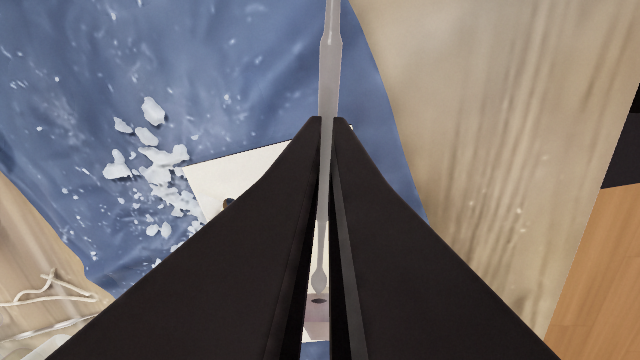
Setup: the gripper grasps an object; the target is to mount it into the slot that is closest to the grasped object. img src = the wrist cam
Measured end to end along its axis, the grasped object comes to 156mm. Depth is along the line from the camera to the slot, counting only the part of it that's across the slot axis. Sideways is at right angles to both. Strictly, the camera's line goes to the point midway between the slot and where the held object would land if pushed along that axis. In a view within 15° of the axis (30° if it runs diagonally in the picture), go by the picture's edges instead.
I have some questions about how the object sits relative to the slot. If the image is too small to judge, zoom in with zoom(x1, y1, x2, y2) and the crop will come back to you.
zoom(260, 240, 360, 340)
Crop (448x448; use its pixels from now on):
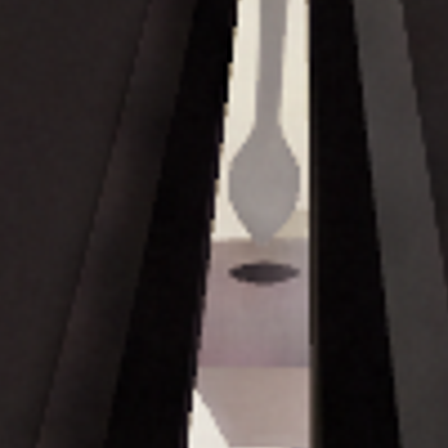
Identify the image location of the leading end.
(261, 244)
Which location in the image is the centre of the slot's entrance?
(263, 273)
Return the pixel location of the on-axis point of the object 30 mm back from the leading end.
(270, 59)
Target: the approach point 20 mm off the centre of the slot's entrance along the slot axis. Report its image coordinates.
(233, 188)
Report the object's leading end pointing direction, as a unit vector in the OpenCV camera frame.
[-0.03, 0.85, 0.53]
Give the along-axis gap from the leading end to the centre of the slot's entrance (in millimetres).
3.2 mm
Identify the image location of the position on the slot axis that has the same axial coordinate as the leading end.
(259, 261)
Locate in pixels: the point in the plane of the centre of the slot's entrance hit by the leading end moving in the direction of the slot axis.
(265, 256)
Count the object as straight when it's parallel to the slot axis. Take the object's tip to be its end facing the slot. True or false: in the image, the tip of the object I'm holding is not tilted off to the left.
False
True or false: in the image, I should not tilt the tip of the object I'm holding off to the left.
True
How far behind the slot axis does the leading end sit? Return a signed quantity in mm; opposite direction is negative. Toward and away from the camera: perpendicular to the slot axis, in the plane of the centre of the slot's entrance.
1.6
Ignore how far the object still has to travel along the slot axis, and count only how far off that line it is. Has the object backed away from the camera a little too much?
Yes
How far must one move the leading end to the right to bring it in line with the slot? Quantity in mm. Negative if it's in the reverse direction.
-0.8
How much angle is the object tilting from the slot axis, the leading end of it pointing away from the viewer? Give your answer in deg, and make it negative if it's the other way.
-4
